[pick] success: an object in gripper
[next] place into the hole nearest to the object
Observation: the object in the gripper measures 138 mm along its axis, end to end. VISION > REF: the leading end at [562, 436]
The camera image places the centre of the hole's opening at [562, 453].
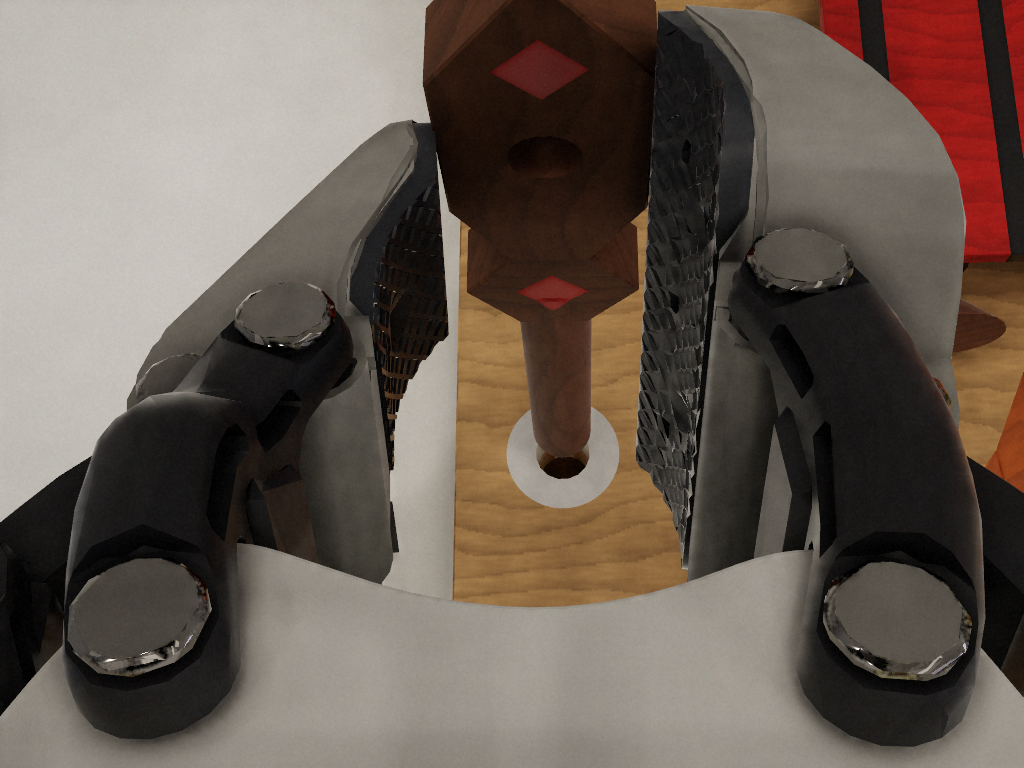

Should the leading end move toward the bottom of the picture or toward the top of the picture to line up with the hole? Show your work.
Leading end at [562, 436], hole at [562, 453]
Gap along the axis ≈ 22.9 mm
Pushed straight in, it lands at [565, 466]
Its miss has a component of 13.0 px toward the bottom of the picture
Scale that way ≈ 4.56 px/mm
Offset = 13.0 / 4.56 = 2.9 mm
Answer: up

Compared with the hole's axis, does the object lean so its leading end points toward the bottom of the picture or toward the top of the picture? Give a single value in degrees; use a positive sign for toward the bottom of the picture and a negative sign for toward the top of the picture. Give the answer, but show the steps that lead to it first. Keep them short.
Leading end at [562, 436]
50 mm back along its center line: [556, 330]
If it were straight, that would be at [554, 348]
The difference has a component of 18.4 px toward the top of the picture
At about 6.0 px/mm, that's 18.4 / 6.0 = 3.1 mm
Its top leans asin(3.1 / 50) = 4° that way, so its leading end points toward the bottom of the picture
Answer: 4

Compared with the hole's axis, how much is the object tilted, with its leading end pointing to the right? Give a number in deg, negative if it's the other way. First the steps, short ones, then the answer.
Leading end at [562, 436]
50 mm back along its center line: [556, 330]
If it were straight, that would be at [554, 348]
The difference has a component of 2.3 px to the right
At about 6.39 px/mm, that's 2.3 / 6.39 = 0.4 mm
Its top leans asin(0.4 / 50) = 0° that way
Answer: 0

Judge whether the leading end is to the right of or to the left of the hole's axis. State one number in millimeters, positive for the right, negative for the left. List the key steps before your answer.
Leading end at [562, 436], hole at [562, 453]
Gap along the axis ≈ 22.9 mm
Pushed straight in, it lands at [565, 466]
Its miss has a component of 2.2 px to the right
Scale that way ≈ 4.71 px/mm
Offset = 2.2 / 4.71 = 0.5 mm
Answer: 0.5

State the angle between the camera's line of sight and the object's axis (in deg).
19 degrees
